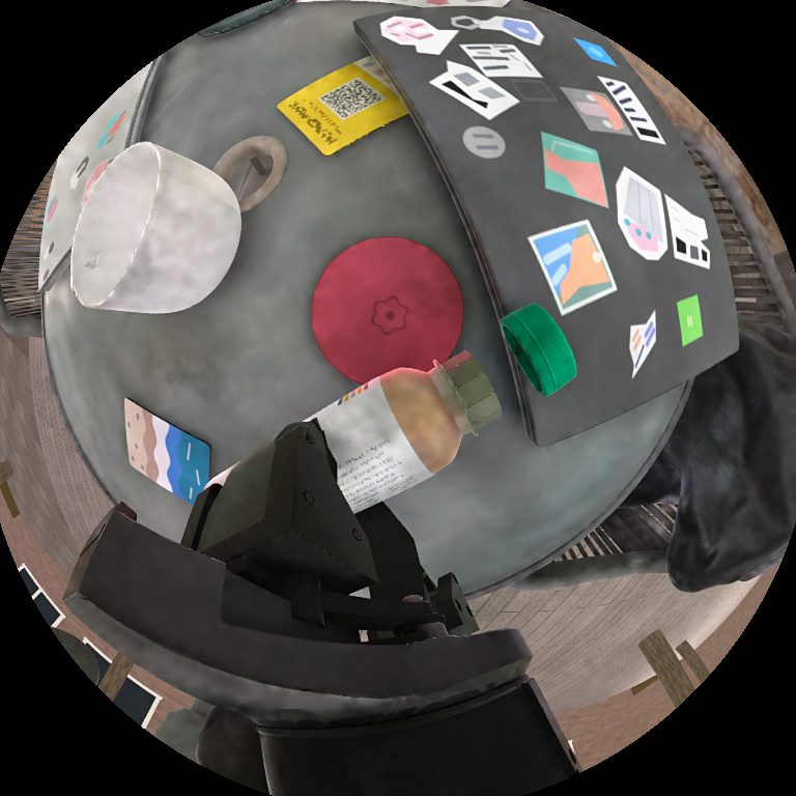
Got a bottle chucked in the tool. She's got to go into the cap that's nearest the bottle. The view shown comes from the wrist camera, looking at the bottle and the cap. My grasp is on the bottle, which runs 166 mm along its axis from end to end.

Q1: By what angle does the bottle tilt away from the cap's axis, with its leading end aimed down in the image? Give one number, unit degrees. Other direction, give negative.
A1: +0.2
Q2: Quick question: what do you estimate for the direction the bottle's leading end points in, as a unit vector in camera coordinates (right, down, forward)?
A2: [0.86, -0.49, -0.12]
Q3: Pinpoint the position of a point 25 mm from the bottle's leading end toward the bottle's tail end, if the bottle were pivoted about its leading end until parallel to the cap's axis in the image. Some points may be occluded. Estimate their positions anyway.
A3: (437, 409)
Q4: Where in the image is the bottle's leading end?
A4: (482, 382)
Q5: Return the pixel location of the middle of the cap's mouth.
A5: (522, 358)
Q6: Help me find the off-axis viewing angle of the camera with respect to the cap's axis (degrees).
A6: 81.6°
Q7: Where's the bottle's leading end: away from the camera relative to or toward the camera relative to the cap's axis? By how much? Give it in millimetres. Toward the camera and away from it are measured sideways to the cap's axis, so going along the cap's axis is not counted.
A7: Can't tell exactly from this view: somewhere between 2.0 mm away and 16.0 mm away. A closer look or another angle would help.
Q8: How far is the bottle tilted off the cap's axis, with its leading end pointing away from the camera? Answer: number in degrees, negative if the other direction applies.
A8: +10.2
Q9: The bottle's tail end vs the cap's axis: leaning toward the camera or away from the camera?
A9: Toward
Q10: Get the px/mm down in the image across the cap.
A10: 2.2
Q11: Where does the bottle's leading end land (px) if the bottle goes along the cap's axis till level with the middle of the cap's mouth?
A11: (521, 359)
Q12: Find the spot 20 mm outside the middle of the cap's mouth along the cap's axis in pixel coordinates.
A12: (485, 381)
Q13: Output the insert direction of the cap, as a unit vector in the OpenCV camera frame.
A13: [0.82, -0.49, -0.29]
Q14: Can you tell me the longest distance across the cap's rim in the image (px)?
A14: 76 px
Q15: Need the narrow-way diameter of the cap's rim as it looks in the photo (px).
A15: 11 px
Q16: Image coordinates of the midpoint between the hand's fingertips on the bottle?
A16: (336, 454)
